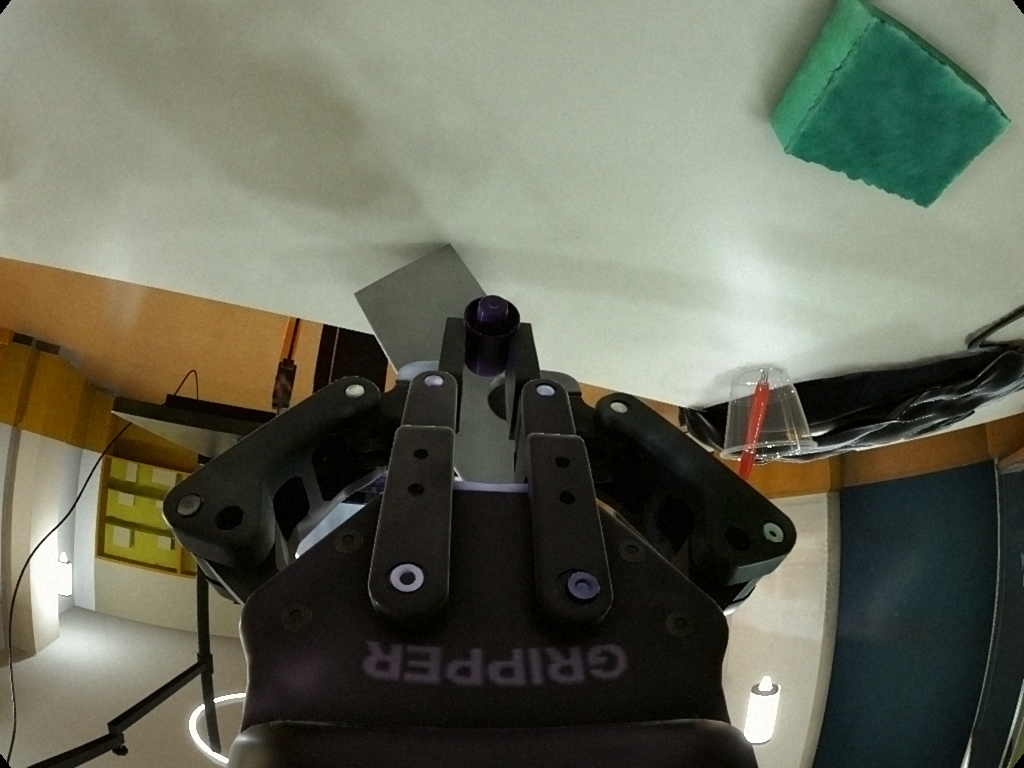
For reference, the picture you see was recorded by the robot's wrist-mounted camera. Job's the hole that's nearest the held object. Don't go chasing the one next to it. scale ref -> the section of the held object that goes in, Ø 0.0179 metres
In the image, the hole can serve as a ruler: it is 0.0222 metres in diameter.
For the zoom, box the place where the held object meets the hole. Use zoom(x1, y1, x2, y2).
zoom(370, 280, 580, 490)
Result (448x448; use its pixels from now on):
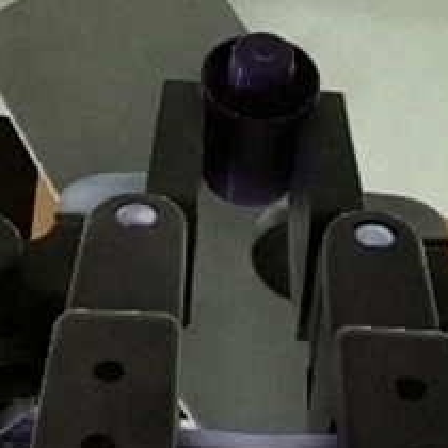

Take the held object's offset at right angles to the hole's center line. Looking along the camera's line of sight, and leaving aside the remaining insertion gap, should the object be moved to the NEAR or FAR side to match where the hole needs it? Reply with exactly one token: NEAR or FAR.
NEAR

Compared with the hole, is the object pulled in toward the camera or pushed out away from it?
Pushed out

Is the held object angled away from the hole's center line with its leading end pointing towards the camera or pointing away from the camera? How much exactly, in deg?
16.7° towards

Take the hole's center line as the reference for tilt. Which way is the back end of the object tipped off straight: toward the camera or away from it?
The back end is tipped away from the camera.

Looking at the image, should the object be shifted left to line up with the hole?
No

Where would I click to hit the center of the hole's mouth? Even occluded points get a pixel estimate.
[304, 248]

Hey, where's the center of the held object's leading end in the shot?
[248, 169]

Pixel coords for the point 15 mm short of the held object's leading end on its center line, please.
[255, 113]

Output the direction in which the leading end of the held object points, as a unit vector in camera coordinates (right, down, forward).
[-0.13, 0.55, 0.83]

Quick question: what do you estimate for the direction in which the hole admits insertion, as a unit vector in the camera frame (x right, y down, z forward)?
[-0.09, 0.29, 0.95]

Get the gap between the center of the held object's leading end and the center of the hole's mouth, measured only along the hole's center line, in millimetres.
31

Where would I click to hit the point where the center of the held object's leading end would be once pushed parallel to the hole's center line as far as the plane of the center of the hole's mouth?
[243, 221]
